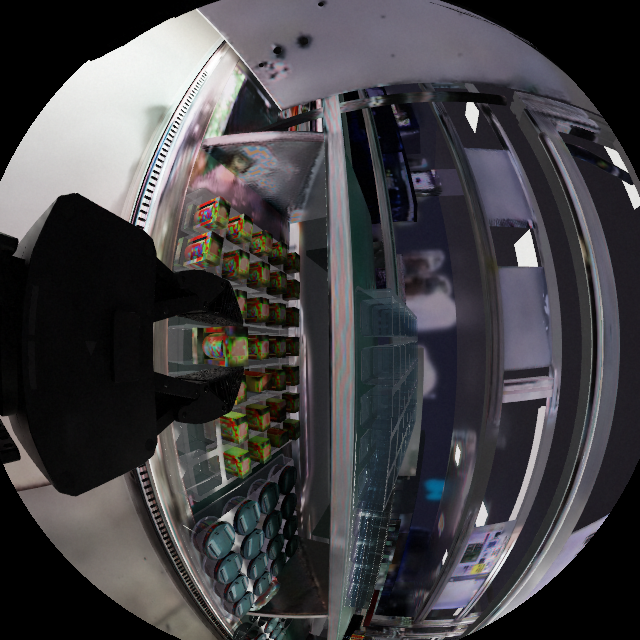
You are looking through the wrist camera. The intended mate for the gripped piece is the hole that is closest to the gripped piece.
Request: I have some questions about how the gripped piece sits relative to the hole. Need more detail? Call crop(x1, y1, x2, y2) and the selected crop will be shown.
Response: crop(150, 280, 280, 410)
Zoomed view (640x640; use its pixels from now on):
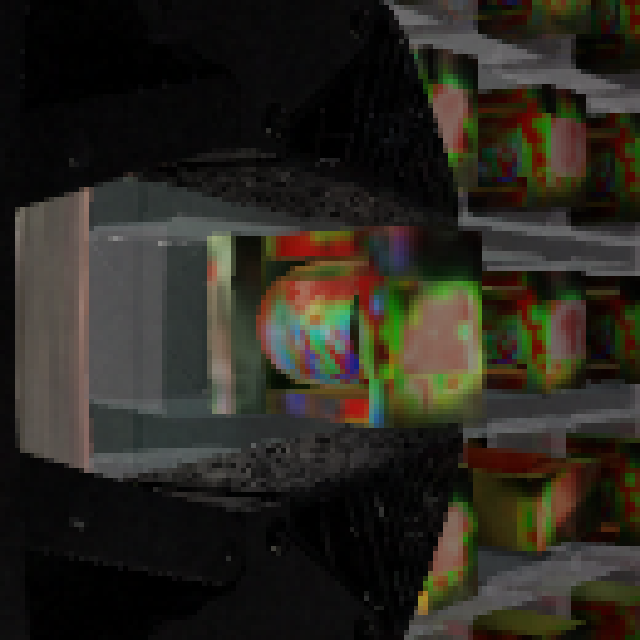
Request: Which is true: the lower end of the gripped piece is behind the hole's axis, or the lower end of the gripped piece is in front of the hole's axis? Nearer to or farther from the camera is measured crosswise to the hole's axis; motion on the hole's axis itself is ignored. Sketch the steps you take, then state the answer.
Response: Leading end at x=273, y=322, hole at x=240, y=320
Gap along the axis ≈ 15.7 mm
Pushed straight in, it lands at x=223, y=320
Its miss has a component of 17.2 px toward the viewer
Scale that way ≈ 3.58 px/mm
Offset = 17.2 / 3.58 = 4.8 mm
So: In front
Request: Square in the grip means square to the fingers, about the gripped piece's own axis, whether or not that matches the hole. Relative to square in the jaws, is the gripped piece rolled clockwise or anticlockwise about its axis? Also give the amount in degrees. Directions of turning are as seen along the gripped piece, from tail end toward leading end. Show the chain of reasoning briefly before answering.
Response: Across its leading end, its midline runs from x=273, y=256 to x=274, y=389
Square in the fingers, that would run from x=273, y=256 to x=274, y=389
So it's rolled about 0°
So: 0 deg
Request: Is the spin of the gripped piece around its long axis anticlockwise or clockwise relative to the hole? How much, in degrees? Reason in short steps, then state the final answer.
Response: Across its leading end, its midline runs from x=273, y=256 to x=274, y=389
Matched to the hole, that would run from x=274, y=256 to x=273, y=389
So it's rolled about 2° anticlockwise
So: Anticlockwise, 2 deg
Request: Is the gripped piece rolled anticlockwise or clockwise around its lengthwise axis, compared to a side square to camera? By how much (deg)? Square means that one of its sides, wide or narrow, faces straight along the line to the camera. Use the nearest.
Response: Anticlockwise, 2 deg
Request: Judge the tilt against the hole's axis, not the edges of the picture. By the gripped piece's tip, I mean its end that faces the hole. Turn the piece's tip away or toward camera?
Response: toward
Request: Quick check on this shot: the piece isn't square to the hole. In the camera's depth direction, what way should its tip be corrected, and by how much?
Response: Toward the camera, 11°
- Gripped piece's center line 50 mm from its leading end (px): x=430, y=326
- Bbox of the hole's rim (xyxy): [165, 213, 310, 422]
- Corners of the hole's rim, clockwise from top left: x=168, y=213, x=310, y=230, x=307, y=414, x=165, y=422
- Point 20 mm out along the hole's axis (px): x=305, y=323
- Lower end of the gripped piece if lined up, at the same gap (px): x=290, y=322
